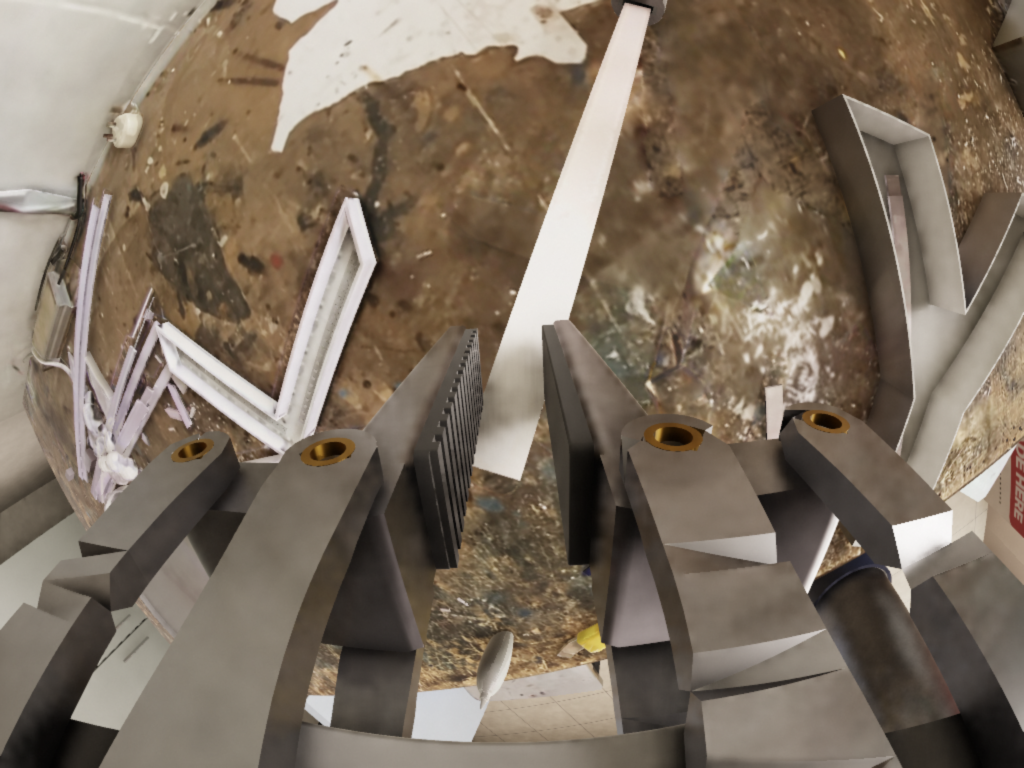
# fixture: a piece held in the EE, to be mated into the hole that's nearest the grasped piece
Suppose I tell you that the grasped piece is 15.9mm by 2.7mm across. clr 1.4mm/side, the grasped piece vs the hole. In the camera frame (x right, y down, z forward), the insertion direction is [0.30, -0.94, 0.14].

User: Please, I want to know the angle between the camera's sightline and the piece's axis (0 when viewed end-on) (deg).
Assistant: 22.3

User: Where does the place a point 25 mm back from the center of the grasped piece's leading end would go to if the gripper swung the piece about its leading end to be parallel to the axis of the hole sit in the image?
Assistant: [631, 26]

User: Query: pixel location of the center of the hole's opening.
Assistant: [637, 5]

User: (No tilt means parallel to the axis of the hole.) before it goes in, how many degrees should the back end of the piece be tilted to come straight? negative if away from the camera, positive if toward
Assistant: -8.3°

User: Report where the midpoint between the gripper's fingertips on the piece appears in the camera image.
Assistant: [511, 366]

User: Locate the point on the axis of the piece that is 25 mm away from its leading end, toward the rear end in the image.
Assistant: [633, 22]

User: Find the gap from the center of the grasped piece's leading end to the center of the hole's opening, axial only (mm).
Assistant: 2.2

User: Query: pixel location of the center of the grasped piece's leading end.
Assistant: [637, 7]

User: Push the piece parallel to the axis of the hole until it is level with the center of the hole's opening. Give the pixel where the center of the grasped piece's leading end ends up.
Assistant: [638, 5]
